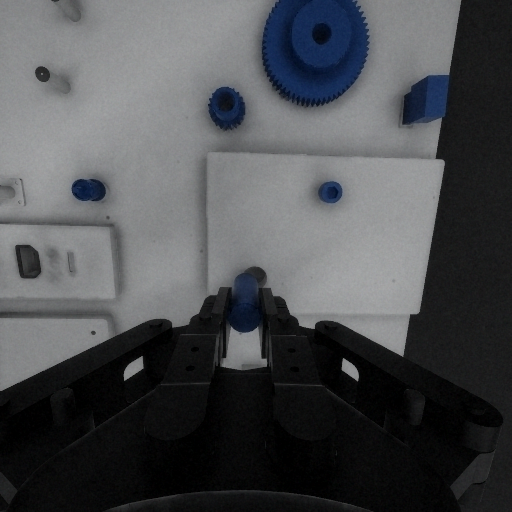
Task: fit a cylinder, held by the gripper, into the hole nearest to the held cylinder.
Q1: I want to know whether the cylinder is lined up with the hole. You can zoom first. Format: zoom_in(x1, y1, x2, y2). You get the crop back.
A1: zoom_in(200, 230, 300, 330)
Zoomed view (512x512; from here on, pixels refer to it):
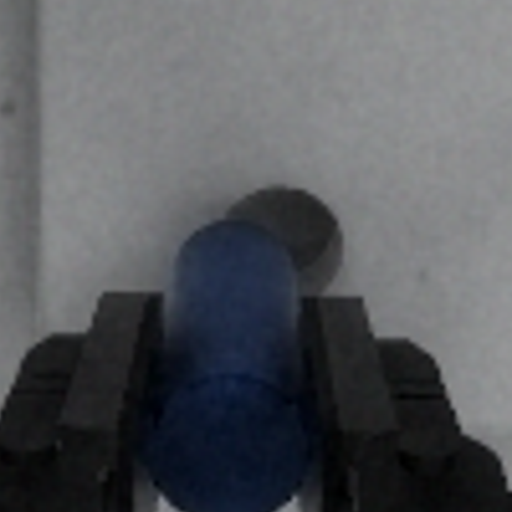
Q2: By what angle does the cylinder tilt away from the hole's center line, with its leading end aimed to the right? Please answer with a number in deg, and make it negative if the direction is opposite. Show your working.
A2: Leading end at [233, 276]
50 mm back along its center line: [229, 452]
If it were straight, that would be at [233, 443]
The difference has a component of 5.0 px to the left
At about 10.41 px/mm, that's 5.0 / 10.41 = 0.5 mm
Its back end leans asin(0.5 / 50) = 1° that way, so its leading end points to the right
Answer: 1
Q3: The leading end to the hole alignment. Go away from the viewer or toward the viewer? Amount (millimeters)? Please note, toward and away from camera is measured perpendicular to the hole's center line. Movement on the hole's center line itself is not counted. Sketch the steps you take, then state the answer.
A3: Leading end at [233, 276], hole at [279, 248]
Gap along the axis ≈ 3.1 mm
Pushed straight in, it lands at [233, 269]
Its miss has a component of 18.2 px away from the viewer
Scale that way ≈ 7.21 px/mm
Offset = 18.2 / 7.21 = 2.5 mm
Answer: Toward, 2.5 mm
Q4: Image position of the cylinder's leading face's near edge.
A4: [229, 218]
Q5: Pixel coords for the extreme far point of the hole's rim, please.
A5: [282, 309]
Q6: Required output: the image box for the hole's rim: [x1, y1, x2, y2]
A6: [216, 187, 342, 308]
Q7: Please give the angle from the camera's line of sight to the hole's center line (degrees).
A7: 18°
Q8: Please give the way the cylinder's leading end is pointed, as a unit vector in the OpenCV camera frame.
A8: [-0.03, -0.24, 0.97]
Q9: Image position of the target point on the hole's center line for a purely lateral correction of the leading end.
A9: [280, 255]
